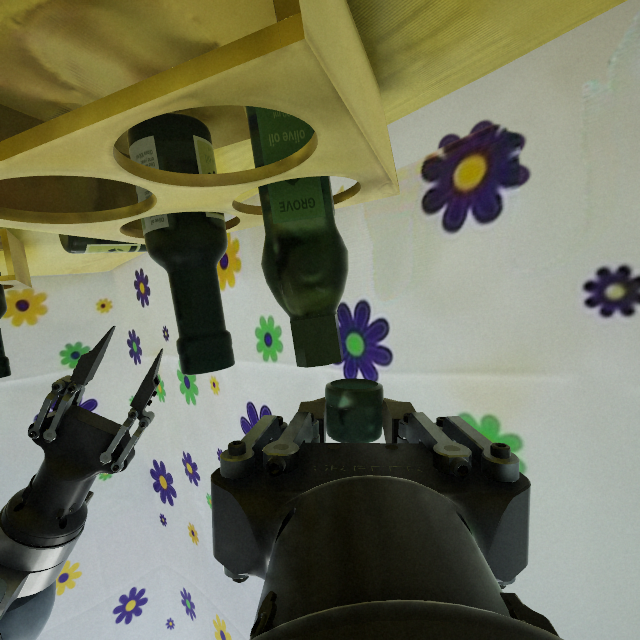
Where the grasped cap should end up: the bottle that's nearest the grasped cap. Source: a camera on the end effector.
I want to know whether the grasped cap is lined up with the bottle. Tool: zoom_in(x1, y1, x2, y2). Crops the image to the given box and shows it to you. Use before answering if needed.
zoom_in(270, 320, 440, 490)
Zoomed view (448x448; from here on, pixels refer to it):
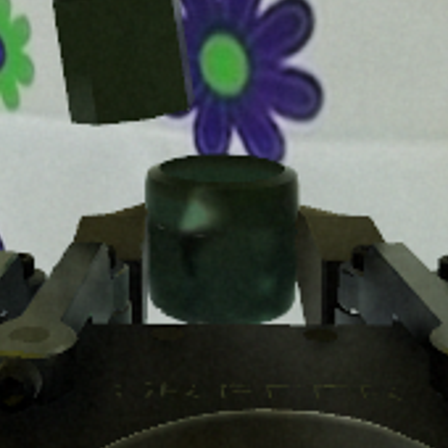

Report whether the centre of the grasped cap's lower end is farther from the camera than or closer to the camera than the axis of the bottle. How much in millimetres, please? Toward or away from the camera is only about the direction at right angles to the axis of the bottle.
Unclear from this view: somewhere between 6.0 mm closer and 8.0 mm farther. A closer look or another angle would help.

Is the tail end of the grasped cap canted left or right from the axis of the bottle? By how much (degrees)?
Left, 8°

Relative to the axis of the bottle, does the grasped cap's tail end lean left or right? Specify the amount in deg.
Left, 8°
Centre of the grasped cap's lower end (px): (221, 167)
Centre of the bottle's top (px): (133, 111)
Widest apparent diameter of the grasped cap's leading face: 151 px
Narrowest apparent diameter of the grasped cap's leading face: 34 px
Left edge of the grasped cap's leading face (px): (146, 167)
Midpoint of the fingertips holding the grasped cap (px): (218, 216)
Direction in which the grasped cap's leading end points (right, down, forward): [-0.01, -1.00, -0.07]
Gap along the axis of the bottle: 13.9 mm
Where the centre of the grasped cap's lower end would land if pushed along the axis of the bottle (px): (211, 101)
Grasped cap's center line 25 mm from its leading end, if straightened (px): (239, 284)
